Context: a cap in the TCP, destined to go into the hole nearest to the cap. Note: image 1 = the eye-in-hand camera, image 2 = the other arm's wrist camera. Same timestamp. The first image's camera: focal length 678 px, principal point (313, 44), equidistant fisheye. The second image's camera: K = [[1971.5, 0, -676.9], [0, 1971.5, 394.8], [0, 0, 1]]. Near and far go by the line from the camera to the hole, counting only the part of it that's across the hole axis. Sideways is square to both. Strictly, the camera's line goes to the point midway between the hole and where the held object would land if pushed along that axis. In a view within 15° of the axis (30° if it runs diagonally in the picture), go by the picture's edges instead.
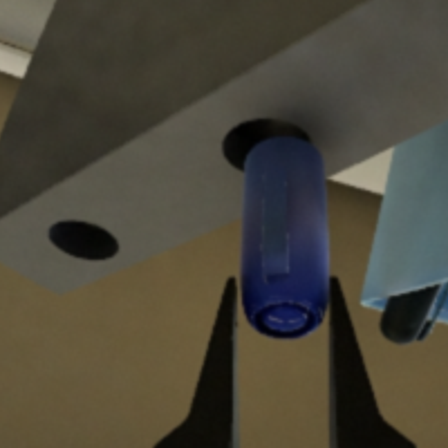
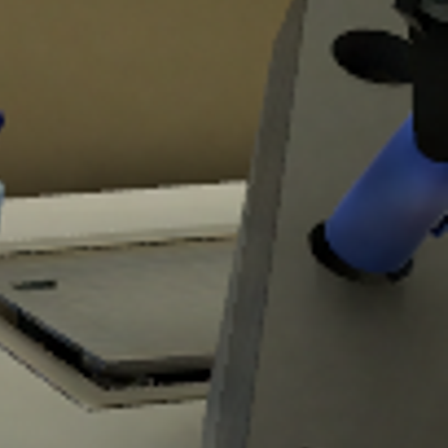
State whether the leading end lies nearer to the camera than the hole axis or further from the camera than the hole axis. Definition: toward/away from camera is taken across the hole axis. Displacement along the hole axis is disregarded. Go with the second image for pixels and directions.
Nearer

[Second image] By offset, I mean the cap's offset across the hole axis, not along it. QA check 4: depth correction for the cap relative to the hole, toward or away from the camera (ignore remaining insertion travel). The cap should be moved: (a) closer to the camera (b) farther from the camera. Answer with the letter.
b

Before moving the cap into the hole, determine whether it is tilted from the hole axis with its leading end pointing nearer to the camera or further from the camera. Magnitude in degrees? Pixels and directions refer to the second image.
5° further

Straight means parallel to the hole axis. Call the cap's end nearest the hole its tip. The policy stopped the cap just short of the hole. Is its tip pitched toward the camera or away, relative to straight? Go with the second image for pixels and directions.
Its tip is pitched away from the camera.

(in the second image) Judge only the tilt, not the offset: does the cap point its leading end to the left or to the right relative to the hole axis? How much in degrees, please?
9° left

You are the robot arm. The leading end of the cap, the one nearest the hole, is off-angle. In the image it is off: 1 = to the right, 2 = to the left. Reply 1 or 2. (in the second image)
2

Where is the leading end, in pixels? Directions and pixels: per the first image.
(284, 165)

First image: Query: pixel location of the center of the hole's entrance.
(267, 149)

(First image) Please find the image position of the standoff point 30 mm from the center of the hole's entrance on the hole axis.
(264, 257)

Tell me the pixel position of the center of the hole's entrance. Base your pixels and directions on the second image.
(361, 250)

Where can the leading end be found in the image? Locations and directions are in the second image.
(366, 241)

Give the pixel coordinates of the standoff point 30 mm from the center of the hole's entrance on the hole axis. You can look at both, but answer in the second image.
(413, 147)

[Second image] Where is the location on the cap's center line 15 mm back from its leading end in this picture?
(401, 198)

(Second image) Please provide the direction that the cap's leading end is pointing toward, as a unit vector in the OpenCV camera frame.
[-0.05, 0.54, 0.84]

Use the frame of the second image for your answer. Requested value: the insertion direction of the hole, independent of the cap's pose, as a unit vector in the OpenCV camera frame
[0.03, 0.66, 0.75]

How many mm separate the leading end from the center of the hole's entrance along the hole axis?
6.5 mm

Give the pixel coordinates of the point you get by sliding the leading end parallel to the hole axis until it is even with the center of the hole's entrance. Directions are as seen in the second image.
(355, 262)

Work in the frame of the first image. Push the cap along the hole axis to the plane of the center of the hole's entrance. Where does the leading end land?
(284, 143)

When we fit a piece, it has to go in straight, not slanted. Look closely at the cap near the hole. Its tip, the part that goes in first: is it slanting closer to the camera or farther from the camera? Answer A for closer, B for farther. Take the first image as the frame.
B

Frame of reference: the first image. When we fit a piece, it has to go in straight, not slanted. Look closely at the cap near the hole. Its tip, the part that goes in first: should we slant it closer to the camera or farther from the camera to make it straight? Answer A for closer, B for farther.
A

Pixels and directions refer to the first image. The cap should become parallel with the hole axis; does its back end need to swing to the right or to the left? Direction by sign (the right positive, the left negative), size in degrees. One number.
0
